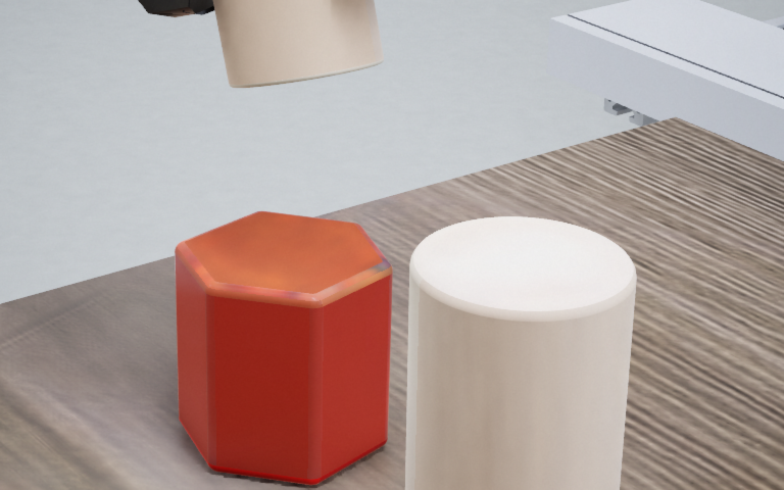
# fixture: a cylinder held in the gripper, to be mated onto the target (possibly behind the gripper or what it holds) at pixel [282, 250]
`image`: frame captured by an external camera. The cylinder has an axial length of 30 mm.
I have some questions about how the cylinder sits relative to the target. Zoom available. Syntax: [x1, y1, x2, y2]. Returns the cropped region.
[180, 0, 600, 420]
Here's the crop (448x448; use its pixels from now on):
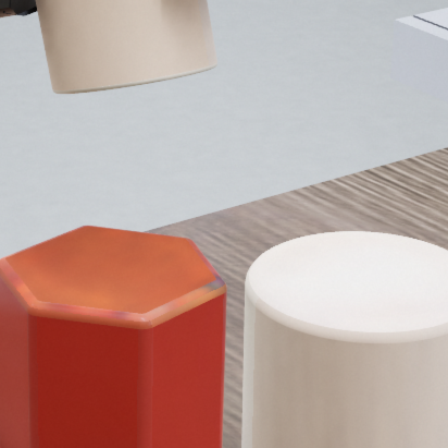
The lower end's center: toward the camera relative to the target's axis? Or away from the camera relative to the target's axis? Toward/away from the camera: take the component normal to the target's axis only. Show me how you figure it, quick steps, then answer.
Lower end at [135, 79], target at [109, 267]
Gap along the axis ≈ 36.3 mm
Pushed straight on, it lands at [134, 271]
Its miss has a component of 3.1 px toward the camera
Scale that way ≈ 2.34 px/mm
Offset = 3.1 / 2.34 = 1.3 mm
Answer: toward
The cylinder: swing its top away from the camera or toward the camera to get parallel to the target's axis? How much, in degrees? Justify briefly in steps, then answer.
If it were straight, the cylinder would be seen about 71° from end-on
It's seen about 86° from end-on
Its top leans 86 - 71 = 15° away from the camera, so its lower end points toward the camera
Answer: toward, 15°
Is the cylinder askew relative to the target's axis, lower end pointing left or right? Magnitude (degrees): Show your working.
Lower end at [135, 79]
10 mm back along its center line: [126, 21]
If it were straight, that would be at [136, 23]
The difference has a component of 10.0 px left
At about 5.87 px/mm, that's 10.0 / 5.87 = 1.7 mm
Its top leans asin(1.7 / 10) = 10° that way, so its lower end points right
Answer: right, 10°
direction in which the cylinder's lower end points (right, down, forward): [0.16, 0.97, 0.17]
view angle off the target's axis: 65°
